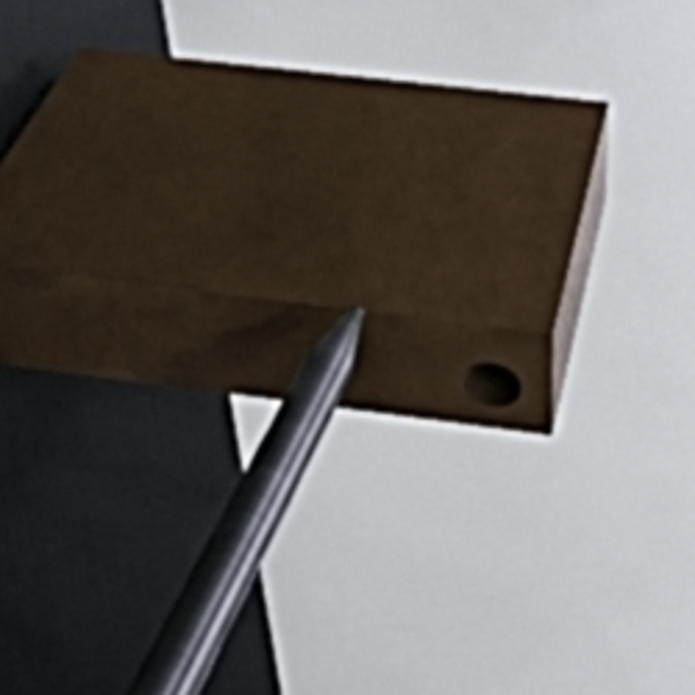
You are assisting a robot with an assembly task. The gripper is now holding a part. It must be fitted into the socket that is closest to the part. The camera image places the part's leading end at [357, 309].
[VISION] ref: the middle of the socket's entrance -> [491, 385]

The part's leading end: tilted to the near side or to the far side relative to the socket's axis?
Far side
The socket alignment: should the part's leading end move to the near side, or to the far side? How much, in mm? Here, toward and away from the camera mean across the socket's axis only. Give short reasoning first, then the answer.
Leading end at [357, 309], socket at [491, 385]
Gap along the axis ≈ 7.8 mm
Pushed straight in, it lands at [375, 262]
Its miss has a component of 80.6 px to the near side
Scale that way ≈ 6.56 px/mm
Offset = 80.6 / 6.56 = 12.3 mm
=> 12.3 mm to the far side
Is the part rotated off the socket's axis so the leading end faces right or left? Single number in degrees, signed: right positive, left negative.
+3
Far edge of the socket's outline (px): [484, 405]
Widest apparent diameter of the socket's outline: 59 px
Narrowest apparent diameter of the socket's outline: 42 px
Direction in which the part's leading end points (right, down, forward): [0.18, -0.38, 0.91]
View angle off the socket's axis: 45 degrees
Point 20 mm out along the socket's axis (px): [455, 518]
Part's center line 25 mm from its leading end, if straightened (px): [291, 484]
